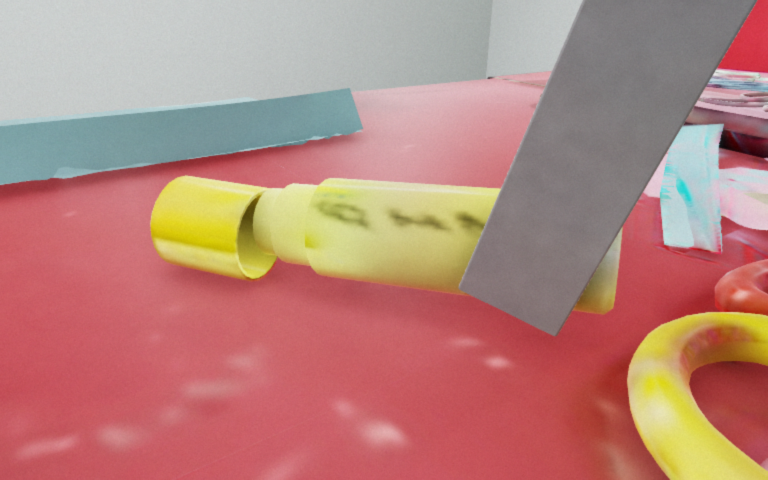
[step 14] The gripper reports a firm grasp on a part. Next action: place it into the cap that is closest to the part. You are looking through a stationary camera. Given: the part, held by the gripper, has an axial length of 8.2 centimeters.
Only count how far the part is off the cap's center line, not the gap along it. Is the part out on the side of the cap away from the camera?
Yes
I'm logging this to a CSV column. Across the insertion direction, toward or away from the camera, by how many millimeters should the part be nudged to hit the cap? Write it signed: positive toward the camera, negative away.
2
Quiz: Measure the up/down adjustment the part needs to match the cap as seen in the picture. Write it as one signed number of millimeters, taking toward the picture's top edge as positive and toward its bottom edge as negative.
-4 mm
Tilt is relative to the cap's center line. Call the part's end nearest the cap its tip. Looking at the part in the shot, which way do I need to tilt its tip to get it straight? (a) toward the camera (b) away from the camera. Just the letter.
a
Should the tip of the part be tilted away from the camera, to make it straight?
No
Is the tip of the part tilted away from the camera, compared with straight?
Yes
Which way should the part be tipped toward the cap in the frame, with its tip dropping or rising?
rising
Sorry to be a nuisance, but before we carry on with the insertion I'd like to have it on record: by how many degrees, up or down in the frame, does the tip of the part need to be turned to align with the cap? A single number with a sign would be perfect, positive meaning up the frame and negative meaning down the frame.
+3°
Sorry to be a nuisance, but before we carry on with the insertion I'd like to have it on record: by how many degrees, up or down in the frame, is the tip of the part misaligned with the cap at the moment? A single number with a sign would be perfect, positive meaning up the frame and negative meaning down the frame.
-3°
